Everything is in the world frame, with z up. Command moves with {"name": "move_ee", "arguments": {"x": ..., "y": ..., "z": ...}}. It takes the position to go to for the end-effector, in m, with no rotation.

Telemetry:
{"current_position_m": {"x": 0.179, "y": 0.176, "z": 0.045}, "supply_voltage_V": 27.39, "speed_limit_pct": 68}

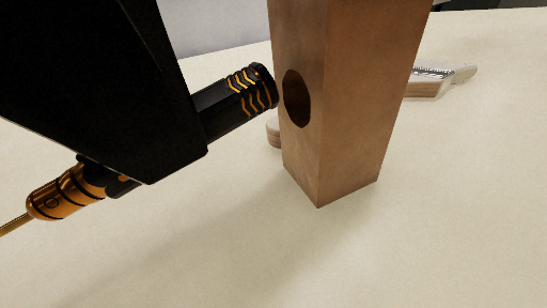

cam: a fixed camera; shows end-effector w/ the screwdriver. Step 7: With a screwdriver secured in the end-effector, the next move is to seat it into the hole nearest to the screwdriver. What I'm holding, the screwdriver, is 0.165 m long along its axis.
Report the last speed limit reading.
68%
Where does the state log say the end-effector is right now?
{"x": 0.179, "y": 0.176, "z": 0.045}
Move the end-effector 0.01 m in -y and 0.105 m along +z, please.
{"name": "move_ee", "arguments": {"x": 0.179, "y": 0.166, "z": 0.150}}
